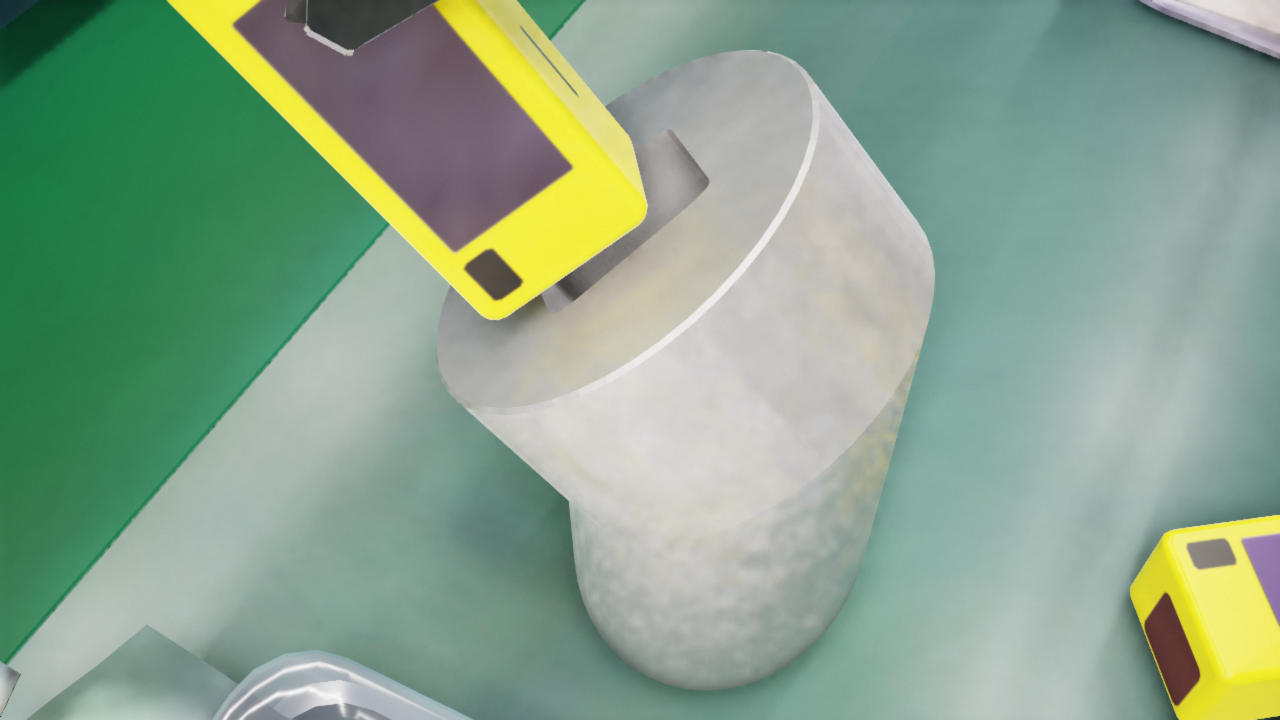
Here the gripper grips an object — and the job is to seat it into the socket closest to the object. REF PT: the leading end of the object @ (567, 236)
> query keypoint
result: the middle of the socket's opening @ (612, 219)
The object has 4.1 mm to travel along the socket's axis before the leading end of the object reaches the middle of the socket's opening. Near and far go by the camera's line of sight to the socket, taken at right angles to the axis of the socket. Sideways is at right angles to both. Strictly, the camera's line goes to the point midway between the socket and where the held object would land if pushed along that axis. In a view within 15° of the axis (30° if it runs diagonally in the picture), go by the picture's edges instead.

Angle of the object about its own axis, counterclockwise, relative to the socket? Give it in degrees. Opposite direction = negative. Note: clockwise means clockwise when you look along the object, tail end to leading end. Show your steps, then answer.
Across its leading end, its midline runs from (492, 289) to (646, 181)
Matched to the socket, that would run from (493, 296) to (643, 174)
So it's rolled about 9° clockwise
Answer: -9
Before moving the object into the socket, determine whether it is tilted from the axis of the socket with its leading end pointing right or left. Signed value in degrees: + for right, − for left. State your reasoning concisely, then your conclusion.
Leading end at (567, 236)
30 mm back along its center line: (414, 66)
If it were straight, that would be at (410, 70)
The difference has a component of 5.4 px right
At about 8.42 px/mm, that's 5.4 / 8.42 = 0.6 mm
Its tail end leans asin(0.6 / 30) = 1° that way, so its leading end points left
Answer: -1
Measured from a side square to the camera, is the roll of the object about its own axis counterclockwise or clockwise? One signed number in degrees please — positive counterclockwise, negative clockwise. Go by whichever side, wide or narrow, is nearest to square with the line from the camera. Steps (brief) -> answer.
Across its leading end, its midline runs from (492, 289) to (646, 181)
Square to the camera, that would run from (495, 301) to (639, 170)
So it's rolled about 16° clockwise
Answer: -16
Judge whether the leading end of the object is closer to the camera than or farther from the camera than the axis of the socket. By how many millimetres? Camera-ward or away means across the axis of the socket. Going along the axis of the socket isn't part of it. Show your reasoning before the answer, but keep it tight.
Leading end at (567, 236), socket at (612, 219)
Gap along the axis ≈ 4.1 mm
Pushed straight in, it lands at (587, 256)
Its miss has a component of 9.9 px closer to the camera
Scale that way ≈ 3.46 px/mm
Offset = 9.9 / 3.46 = 2.9 mm
Answer: 2.9 mm closer
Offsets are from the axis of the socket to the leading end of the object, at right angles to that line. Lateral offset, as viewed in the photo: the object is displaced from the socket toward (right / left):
Left
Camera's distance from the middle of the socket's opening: 18.6 cm
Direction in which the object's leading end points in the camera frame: [0.58, 0.63, 0.52]
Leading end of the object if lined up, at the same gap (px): (593, 198)
